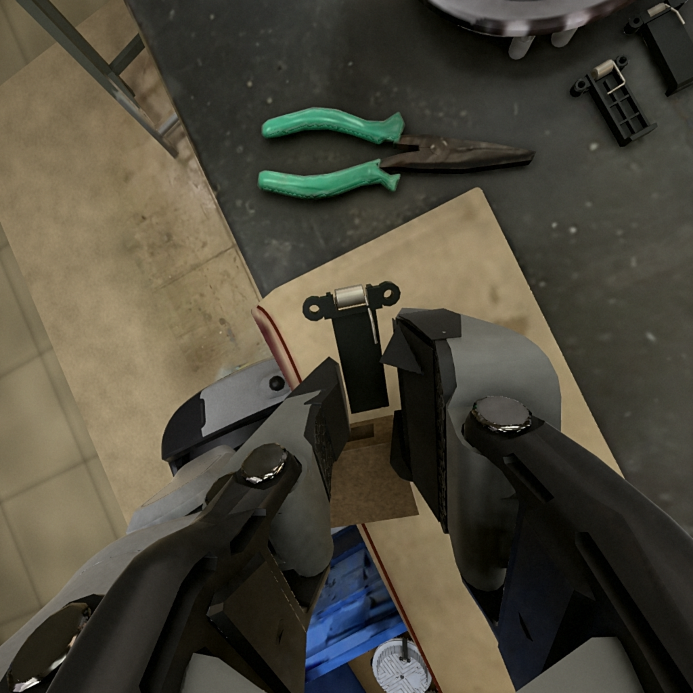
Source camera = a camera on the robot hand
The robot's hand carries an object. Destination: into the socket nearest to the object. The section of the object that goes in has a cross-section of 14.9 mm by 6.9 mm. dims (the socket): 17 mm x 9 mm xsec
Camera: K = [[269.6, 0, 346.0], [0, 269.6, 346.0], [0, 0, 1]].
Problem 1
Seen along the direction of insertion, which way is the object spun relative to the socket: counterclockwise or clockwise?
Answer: It's spun counterclockwise.
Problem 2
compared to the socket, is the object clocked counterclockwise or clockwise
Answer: counterclockwise
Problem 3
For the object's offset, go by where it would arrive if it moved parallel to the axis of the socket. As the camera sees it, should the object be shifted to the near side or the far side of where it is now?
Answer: the far side
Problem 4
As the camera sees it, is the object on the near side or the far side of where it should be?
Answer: the near side
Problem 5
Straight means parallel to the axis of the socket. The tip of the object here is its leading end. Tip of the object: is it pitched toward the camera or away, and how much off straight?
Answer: Away, 5°
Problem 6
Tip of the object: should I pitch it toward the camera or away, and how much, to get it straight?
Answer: Toward, 5°
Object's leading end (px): [369, 407]
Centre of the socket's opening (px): [355, 433]
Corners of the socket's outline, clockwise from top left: [337, 430], [373, 423], [374, 436], [335, 444]
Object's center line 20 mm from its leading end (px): [361, 363]
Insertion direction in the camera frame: [0.29, 0.90, 0.33]
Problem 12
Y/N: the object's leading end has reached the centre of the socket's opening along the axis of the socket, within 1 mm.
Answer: No
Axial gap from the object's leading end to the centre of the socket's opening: 15.2 mm
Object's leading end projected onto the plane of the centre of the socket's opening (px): [378, 437]
